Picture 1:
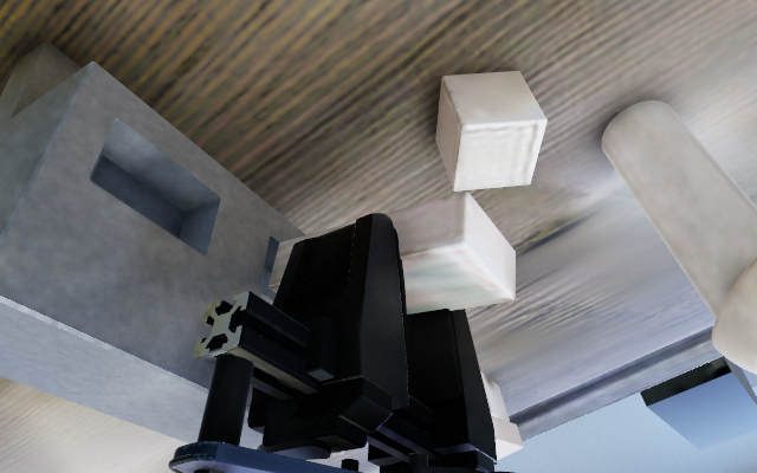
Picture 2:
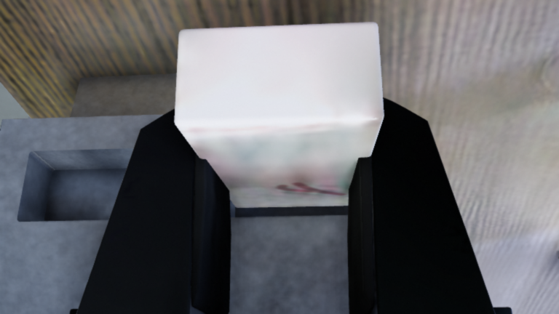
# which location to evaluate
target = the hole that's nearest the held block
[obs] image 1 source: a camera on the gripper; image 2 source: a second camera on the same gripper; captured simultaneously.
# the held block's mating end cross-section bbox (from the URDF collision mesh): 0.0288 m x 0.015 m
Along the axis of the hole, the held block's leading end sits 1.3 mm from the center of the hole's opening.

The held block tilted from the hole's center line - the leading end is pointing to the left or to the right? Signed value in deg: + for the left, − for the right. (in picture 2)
-0.8
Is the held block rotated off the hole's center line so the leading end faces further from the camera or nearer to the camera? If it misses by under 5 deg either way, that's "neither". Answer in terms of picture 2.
further
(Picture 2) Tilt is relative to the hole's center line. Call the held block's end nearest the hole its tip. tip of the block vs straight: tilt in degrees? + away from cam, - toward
+6.1°
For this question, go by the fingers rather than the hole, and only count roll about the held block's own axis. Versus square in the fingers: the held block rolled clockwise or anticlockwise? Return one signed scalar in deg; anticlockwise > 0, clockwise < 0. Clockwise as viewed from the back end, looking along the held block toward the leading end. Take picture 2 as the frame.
0.7
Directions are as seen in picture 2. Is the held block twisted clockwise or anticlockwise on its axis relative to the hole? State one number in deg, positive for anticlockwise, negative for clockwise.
-0.2
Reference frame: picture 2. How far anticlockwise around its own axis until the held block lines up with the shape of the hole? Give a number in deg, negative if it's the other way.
0.2
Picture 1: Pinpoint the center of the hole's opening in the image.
(302, 289)
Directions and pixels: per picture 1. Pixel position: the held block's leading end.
(305, 287)
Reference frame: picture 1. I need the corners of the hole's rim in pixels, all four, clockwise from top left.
(269, 234), (337, 286), (332, 339), (259, 291)
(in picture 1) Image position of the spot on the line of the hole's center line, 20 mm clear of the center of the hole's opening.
(357, 271)
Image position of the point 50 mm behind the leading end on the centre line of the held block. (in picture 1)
(458, 255)
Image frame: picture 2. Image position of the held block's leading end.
(294, 177)
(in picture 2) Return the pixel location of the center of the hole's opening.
(294, 179)
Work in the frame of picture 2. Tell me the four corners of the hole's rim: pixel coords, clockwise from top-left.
(229, 145), (359, 142), (364, 214), (227, 217)
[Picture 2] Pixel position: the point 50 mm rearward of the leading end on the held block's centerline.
(282, 97)
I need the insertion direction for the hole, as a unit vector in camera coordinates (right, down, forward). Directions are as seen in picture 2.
[0.06, 0.39, 0.92]
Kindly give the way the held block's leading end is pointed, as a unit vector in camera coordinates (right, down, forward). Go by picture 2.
[0.06, 0.28, 0.96]
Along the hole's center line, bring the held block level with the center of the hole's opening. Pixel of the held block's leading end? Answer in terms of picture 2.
(294, 178)
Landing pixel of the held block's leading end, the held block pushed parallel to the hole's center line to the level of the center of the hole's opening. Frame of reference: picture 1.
(301, 288)
